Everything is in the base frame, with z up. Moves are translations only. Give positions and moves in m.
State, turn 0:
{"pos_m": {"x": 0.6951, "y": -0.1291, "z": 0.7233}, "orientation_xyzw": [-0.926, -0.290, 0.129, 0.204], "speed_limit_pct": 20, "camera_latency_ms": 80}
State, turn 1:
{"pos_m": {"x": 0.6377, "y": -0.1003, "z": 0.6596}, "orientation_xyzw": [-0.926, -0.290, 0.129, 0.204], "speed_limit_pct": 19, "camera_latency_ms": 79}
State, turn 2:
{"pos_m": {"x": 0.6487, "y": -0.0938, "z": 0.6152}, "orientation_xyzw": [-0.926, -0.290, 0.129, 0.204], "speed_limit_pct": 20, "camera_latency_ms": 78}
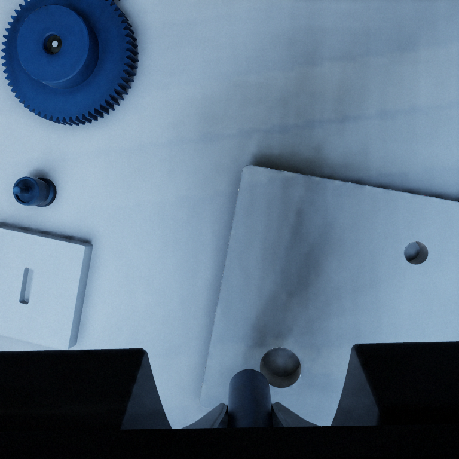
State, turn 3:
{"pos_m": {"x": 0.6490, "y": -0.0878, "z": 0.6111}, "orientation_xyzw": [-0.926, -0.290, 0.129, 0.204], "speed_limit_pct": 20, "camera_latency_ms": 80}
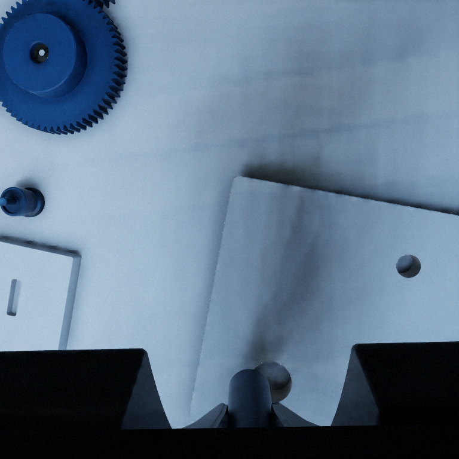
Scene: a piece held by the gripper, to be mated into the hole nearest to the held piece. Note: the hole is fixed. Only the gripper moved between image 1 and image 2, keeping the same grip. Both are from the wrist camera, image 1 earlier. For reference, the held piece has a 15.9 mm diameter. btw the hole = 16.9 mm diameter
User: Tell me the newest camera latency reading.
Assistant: 80 ms
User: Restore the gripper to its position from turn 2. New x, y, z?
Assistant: {"x": 0.6487, "y": -0.0938, "z": 0.6152}
